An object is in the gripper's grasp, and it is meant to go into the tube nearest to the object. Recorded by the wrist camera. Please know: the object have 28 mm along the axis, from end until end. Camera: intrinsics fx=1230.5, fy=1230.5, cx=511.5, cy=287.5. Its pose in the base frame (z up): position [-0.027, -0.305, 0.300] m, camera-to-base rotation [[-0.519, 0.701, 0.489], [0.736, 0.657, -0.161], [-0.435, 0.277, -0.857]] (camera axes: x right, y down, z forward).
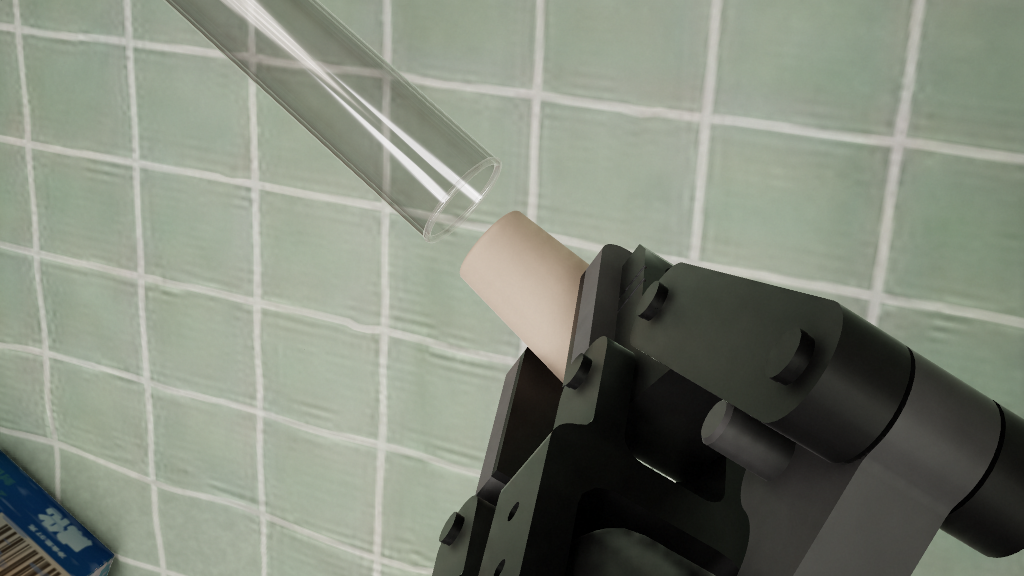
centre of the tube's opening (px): (465, 202)
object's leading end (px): (488, 242)
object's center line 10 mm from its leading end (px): (530, 279)
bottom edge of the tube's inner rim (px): (433, 238)
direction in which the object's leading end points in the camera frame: [-0.73, -0.66, 0.19]
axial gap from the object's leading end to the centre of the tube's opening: 8.8 mm
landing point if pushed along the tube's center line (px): (451, 209)
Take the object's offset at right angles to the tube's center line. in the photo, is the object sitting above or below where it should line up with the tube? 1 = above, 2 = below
2
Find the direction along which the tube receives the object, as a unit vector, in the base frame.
[0.00, -1.00, -0.01]
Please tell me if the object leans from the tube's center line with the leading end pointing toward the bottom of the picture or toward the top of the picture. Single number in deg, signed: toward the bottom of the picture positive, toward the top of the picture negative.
0
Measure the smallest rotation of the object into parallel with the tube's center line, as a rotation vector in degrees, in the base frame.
[-1, 0, -1]
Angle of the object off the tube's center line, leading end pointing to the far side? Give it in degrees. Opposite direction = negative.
1
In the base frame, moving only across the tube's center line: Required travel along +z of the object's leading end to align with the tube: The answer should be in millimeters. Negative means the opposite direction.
-4.7
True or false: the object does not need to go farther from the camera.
False
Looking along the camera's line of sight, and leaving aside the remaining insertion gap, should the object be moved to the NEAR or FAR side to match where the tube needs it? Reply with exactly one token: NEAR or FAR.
FAR
